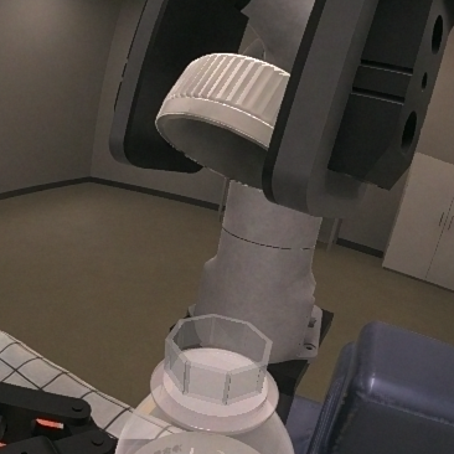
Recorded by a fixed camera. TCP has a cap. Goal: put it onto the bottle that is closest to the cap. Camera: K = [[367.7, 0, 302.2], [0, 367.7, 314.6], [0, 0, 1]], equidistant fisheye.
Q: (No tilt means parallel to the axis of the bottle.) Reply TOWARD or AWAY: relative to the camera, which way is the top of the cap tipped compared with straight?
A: AWAY
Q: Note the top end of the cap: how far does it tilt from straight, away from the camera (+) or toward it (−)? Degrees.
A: 22°
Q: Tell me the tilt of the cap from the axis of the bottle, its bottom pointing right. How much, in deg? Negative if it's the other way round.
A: -15
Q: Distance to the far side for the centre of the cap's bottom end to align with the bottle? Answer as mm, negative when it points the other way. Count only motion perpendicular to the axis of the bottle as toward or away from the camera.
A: 5
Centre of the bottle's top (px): (219, 340)
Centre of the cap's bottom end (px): (230, 159)
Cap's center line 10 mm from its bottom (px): (256, 112)
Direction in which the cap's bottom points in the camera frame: [-0.41, 0.91, 0.02]
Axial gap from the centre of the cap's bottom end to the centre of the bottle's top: 39 mm
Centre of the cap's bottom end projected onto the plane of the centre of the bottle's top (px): (200, 351)
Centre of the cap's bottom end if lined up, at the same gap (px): (252, 160)
